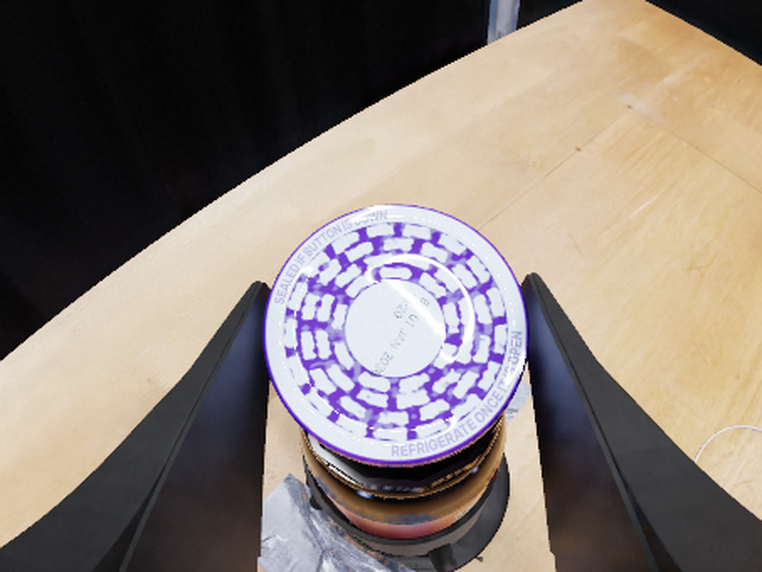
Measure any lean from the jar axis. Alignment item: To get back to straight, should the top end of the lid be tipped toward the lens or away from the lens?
The top end should be tipped 15° away from the lens.

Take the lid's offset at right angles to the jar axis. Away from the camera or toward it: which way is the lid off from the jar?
away
